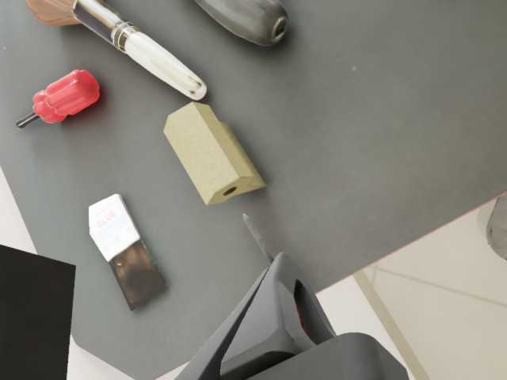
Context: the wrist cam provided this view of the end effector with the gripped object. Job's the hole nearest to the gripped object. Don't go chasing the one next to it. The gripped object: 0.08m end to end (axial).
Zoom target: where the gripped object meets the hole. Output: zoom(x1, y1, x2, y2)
zoom(180, 140, 310, 270)
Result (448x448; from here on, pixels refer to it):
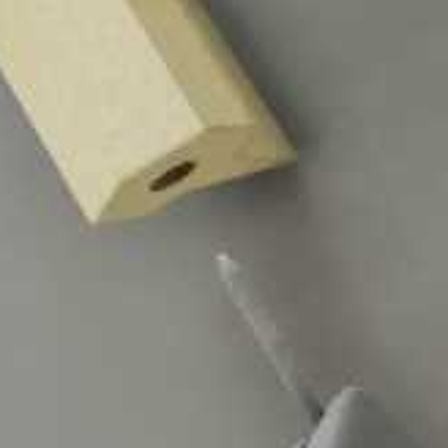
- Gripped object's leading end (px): (219, 254)
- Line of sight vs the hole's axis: 76 deg
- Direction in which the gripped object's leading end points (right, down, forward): [-0.51, -0.83, 0.23]
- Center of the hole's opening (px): (173, 176)
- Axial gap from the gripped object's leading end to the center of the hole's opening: 14 mm
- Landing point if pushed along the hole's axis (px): (164, 162)
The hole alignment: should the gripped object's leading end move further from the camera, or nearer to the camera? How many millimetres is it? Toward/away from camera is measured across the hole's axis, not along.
9 mm further
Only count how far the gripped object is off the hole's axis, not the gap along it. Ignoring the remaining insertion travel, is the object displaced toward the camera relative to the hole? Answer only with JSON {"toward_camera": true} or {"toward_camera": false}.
{"toward_camera": true}
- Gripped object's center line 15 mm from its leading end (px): (278, 352)
